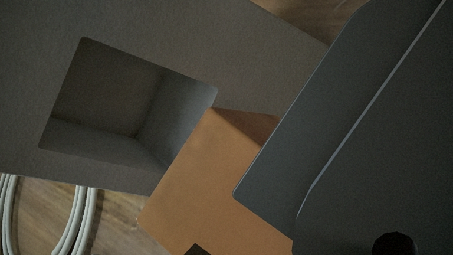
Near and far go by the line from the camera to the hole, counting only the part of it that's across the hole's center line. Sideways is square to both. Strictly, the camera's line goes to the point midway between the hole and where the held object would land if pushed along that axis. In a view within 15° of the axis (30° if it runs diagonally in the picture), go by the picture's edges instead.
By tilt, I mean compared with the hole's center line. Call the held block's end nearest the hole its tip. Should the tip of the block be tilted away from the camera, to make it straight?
Yes

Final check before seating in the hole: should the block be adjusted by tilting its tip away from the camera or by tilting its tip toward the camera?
It should be adjusted by tilting its tip 29° away from the camera.

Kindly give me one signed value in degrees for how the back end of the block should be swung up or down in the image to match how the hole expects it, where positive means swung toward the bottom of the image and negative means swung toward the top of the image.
-2°

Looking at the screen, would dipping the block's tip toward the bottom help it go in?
Yes

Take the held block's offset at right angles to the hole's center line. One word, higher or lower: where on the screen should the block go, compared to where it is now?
lower

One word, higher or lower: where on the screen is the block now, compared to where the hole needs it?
higher

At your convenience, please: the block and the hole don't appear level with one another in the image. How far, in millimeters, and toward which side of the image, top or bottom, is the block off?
Toward the top, 3.9 mm
